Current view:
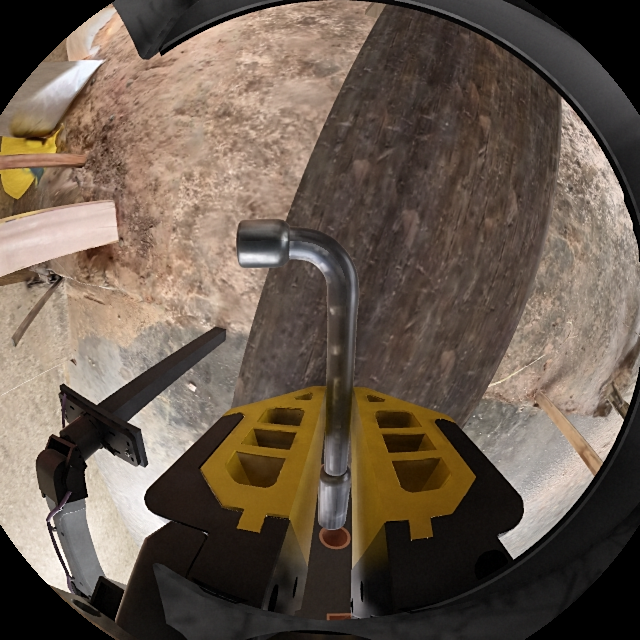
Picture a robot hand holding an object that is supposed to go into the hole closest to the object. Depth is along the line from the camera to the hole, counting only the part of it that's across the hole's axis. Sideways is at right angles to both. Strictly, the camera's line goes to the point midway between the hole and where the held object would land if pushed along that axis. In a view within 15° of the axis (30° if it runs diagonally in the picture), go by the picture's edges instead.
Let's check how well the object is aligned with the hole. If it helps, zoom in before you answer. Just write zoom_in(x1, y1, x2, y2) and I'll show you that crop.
zoom_in(240, 450, 420, 630)
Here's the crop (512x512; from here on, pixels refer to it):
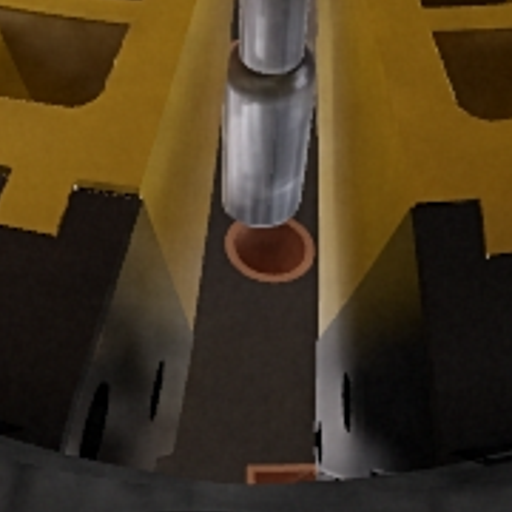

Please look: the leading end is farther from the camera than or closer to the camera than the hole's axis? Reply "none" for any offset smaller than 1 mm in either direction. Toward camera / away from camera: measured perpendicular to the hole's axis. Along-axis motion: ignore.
closer

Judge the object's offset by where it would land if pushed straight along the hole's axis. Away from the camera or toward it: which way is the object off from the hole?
toward

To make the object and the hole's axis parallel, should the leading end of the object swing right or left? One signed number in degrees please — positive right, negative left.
-12
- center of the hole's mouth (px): (270, 246)
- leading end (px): (261, 199)
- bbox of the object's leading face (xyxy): [221, 171, 300, 230]
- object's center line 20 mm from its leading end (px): (263, 134)
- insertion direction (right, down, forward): [-0.21, 0.95, 0.24]
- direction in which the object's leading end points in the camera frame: [0.01, 0.98, 0.20]
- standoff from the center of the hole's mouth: 34 mm
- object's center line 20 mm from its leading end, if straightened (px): (290, 139)
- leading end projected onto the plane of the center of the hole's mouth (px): (222, 275)
